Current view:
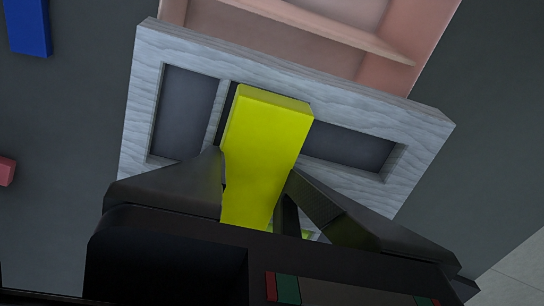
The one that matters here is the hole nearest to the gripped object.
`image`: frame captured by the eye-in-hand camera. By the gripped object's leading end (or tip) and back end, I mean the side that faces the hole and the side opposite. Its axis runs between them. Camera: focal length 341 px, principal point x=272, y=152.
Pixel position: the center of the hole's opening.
x=248, y=156
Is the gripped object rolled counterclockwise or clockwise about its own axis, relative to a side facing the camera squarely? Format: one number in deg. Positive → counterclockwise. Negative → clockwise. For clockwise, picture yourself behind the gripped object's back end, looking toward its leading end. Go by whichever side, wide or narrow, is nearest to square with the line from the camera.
-20.0
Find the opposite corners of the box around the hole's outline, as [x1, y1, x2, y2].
[195, 79, 309, 216]
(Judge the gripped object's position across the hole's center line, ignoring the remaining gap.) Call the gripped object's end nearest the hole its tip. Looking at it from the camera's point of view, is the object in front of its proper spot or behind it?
front
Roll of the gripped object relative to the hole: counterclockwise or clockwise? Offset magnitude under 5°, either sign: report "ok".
ok
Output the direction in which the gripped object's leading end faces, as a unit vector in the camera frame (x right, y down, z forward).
[-0.08, -0.51, 0.86]
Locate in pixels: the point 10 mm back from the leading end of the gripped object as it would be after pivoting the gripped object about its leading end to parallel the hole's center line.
x=252, y=169
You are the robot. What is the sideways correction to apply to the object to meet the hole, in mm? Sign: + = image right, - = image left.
-1.9 mm
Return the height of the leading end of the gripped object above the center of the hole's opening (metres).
0.0027 m
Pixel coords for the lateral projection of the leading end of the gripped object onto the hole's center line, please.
x=248, y=160
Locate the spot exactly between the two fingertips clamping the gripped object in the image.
x=248, y=168
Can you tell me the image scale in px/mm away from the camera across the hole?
2.0
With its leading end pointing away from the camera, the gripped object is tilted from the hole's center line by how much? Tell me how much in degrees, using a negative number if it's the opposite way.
0.9
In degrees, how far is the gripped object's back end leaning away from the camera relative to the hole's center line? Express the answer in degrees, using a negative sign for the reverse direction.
-0.9
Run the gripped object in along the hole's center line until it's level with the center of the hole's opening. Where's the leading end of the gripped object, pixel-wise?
x=252, y=152
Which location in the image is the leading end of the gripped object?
x=252, y=155
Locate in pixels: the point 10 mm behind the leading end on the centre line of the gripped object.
x=253, y=168
